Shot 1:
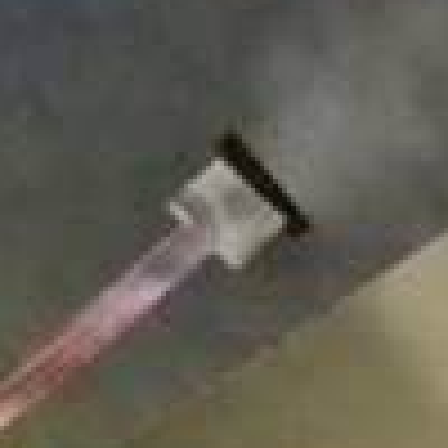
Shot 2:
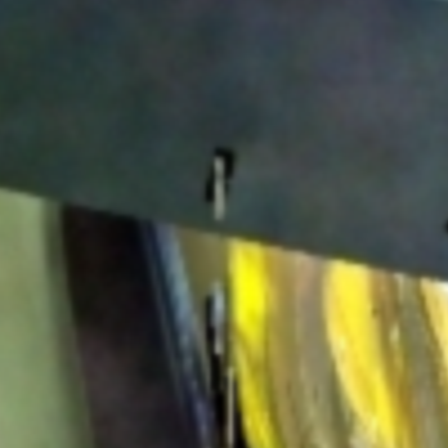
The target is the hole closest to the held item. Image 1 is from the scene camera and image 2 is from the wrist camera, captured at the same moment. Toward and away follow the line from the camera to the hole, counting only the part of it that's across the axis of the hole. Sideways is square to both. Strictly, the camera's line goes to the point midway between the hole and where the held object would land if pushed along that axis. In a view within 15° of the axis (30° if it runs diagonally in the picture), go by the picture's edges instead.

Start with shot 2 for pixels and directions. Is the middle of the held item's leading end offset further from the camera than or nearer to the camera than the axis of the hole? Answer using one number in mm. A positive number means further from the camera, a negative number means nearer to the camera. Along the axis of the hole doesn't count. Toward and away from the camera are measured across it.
-0.3
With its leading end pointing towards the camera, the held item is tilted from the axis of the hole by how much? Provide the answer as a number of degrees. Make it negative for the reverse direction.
-1
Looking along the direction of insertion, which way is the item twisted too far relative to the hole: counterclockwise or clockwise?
counterclockwise
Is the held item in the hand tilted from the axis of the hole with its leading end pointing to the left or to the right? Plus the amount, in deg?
Left, 5 degrees
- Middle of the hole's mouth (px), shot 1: [263, 186]
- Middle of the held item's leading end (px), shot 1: [251, 192]
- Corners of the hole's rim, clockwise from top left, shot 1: [216, 147], [233, 132], [312, 225], [293, 238]
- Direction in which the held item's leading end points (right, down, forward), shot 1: [0.46, -0.48, 0.75]
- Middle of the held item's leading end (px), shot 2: [219, 178]
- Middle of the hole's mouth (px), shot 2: [220, 176]
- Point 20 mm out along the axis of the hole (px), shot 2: [209, 244]
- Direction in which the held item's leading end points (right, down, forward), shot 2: [-0.01, -0.38, 0.92]
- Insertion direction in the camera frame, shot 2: [0.07, -0.39, 0.92]
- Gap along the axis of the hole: 1.1 mm
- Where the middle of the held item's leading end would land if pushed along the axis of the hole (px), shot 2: [219, 175]
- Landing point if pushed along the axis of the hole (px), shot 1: [260, 184]
